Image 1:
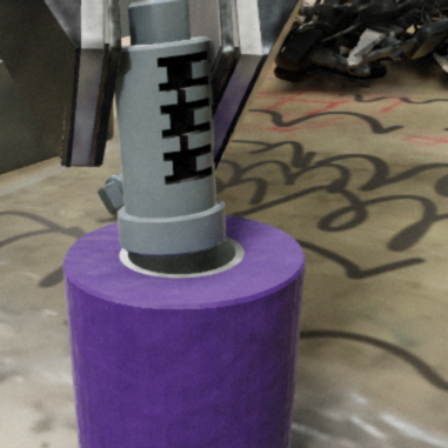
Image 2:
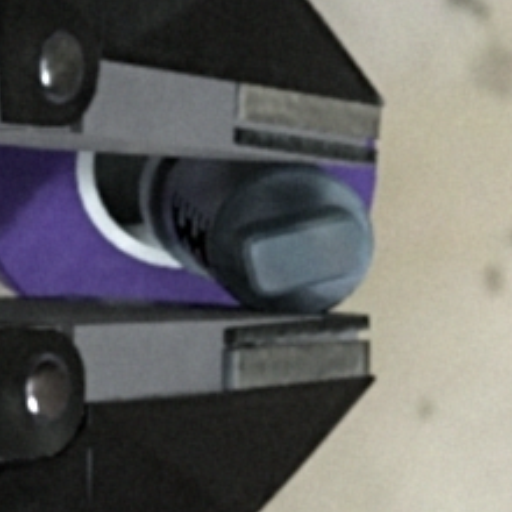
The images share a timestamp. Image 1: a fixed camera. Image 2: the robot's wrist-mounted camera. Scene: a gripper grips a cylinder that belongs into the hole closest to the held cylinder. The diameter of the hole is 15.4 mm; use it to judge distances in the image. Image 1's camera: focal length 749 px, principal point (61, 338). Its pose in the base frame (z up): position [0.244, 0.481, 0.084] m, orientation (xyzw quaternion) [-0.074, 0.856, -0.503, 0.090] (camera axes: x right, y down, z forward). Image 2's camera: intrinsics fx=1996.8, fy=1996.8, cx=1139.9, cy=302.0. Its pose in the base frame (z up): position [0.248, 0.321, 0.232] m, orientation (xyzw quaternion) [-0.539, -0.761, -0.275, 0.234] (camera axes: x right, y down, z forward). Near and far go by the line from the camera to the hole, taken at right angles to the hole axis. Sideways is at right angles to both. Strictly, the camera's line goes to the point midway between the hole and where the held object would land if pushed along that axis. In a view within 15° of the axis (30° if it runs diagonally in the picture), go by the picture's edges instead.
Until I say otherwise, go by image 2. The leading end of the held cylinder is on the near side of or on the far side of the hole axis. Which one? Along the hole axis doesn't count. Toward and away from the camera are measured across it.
Far side

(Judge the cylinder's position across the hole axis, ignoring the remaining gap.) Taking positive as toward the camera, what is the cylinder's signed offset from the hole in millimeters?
-3 mm

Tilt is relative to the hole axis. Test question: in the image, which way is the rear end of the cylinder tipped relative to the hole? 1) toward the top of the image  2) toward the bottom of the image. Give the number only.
2

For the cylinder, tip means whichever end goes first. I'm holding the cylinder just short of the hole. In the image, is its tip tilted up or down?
Up

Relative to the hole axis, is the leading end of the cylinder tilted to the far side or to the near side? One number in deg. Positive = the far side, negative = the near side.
+5

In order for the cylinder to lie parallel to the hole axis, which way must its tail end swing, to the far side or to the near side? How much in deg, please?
Far side, 5°

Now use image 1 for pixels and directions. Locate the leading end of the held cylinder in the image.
(172, 241)

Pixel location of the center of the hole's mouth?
(181, 252)

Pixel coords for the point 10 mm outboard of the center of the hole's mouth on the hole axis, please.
(180, 185)

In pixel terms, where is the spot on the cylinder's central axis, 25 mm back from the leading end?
(160, 50)

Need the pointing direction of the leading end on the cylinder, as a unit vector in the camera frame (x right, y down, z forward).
[0.12, 0.92, 0.38]

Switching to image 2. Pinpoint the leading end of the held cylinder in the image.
(228, 193)

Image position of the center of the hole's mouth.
(186, 168)

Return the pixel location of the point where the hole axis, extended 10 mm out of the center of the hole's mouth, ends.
(221, 182)

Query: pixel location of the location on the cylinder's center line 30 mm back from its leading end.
(306, 253)

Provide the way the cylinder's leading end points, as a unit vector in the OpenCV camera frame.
[-0.57, -0.20, 0.80]

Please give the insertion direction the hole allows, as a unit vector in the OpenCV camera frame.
[-0.65, -0.17, 0.74]

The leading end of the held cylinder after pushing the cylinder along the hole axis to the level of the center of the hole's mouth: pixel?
(218, 189)

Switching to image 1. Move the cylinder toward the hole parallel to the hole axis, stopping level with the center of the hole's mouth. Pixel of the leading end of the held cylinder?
(172, 261)

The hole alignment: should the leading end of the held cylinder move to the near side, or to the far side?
Far side
